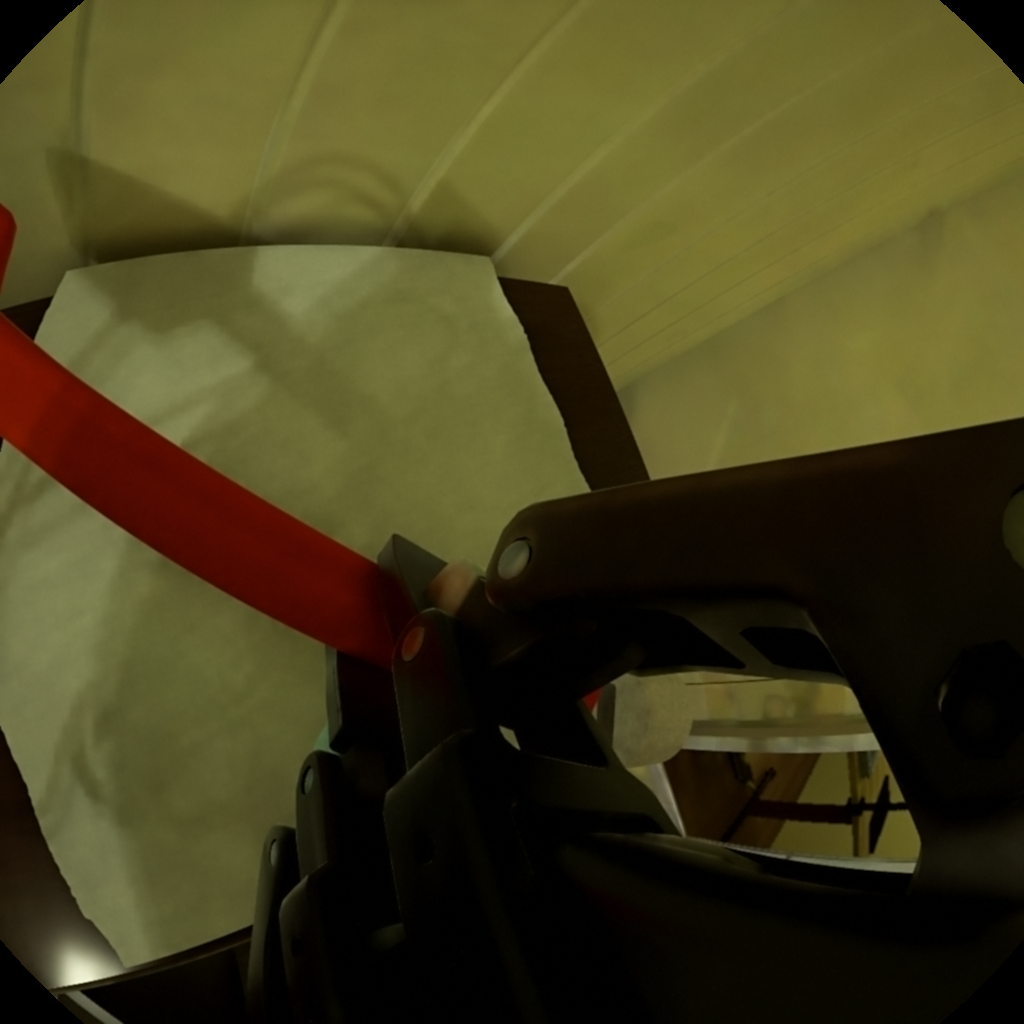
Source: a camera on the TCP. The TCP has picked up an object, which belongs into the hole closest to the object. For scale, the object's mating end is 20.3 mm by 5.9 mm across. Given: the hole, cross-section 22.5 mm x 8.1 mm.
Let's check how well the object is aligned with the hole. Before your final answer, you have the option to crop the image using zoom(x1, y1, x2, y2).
zoom(510, 630, 670, 790)
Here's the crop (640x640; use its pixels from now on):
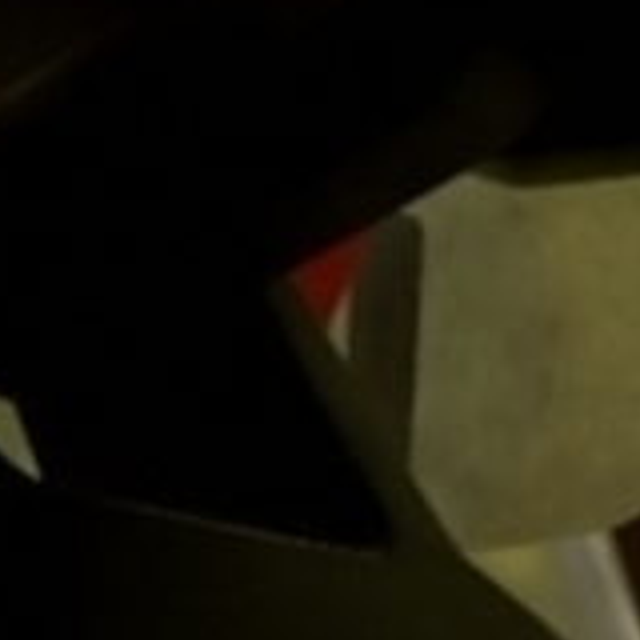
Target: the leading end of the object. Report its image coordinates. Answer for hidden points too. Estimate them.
(316, 303)
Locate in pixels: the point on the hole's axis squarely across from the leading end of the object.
(260, 346)
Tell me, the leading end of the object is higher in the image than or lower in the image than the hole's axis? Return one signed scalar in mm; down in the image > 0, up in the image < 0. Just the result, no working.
-3.4
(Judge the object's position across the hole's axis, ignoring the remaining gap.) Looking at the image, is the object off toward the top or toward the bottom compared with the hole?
It's off toward the top of the image.
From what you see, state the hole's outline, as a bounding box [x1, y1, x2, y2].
[338, 212, 425, 480]
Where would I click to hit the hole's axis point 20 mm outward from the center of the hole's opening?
(201, 346)
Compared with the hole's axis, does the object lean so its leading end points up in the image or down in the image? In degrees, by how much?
12 degrees down
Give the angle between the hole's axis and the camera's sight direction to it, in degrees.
43
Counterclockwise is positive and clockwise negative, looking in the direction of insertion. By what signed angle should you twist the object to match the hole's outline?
+14°
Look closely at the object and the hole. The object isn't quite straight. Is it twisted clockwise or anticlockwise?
clockwise
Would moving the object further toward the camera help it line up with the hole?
No
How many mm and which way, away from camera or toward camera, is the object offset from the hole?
6.0 mm toward the camera.
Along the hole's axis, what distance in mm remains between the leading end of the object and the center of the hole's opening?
13.8 mm
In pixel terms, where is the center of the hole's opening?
(381, 344)
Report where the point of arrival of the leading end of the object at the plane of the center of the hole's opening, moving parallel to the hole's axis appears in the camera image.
(437, 303)
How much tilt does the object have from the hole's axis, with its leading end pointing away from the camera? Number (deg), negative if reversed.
7
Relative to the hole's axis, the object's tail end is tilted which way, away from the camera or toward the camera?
Toward
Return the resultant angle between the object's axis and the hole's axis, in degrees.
14
